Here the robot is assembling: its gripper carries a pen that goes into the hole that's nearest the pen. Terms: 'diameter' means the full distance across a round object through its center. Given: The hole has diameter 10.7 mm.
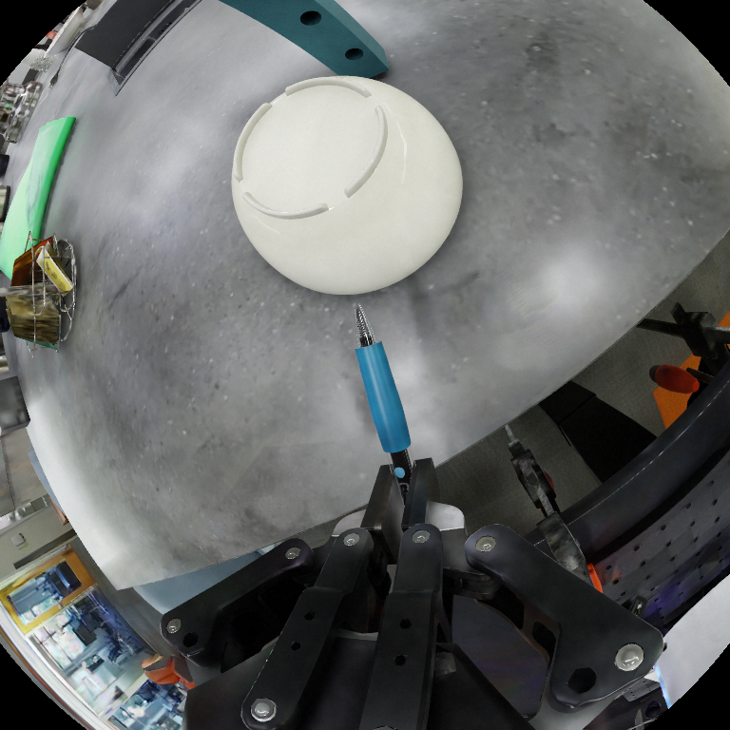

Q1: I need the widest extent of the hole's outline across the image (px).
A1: 22 px

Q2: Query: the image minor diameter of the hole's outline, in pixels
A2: 14 px

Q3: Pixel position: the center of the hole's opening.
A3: [310, 18]

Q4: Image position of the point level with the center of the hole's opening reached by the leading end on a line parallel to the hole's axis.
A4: [318, 17]

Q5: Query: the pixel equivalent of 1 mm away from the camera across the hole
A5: 1.3

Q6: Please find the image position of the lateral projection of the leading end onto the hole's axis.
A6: [344, 305]

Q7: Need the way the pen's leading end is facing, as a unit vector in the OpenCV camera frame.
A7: [-0.28, -0.95, -0.16]

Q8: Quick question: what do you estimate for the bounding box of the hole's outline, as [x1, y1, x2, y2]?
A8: [300, 10, 321, 25]

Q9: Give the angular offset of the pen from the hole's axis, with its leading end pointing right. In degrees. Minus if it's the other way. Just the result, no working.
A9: -9

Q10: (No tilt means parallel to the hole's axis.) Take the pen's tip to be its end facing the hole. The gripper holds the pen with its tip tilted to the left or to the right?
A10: The tip is tilted to the left.

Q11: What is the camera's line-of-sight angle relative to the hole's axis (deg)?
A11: 34°

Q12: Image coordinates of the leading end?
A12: [356, 304]

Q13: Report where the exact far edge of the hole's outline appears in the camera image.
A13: [311, 25]

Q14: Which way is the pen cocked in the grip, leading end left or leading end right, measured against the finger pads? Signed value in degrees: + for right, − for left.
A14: 0

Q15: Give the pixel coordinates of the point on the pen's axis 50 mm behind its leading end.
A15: [394, 435]
